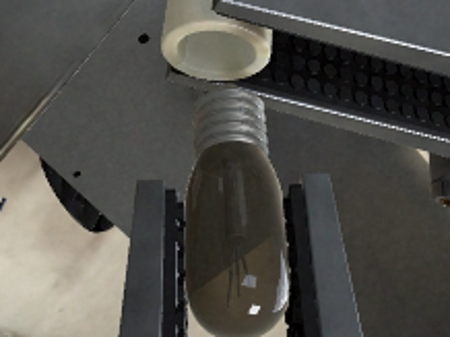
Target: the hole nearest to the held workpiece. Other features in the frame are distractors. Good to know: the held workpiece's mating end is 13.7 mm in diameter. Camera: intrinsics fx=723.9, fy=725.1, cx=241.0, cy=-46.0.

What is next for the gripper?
Tilt the held workpiece's tail end 6.2 deg to the left and 7.5 deg further from the camera, pivoting on its leading end. Shift the held workpiece 3.0 mm to the left and 4.8 mm nearer to the camera. Then push it straight in.
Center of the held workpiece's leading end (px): [227, 88]
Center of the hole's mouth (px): [215, 54]
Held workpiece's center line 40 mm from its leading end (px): [239, 298]
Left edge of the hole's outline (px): [176, 50]
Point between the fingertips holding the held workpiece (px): [233, 223]
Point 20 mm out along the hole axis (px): [206, 150]
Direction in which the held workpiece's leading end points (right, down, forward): [-0.06, -0.68, 0.73]
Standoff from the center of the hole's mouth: 4.6 mm
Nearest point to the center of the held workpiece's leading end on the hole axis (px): [213, 74]
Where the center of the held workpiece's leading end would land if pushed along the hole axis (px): [229, 68]
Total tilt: 9.7 deg
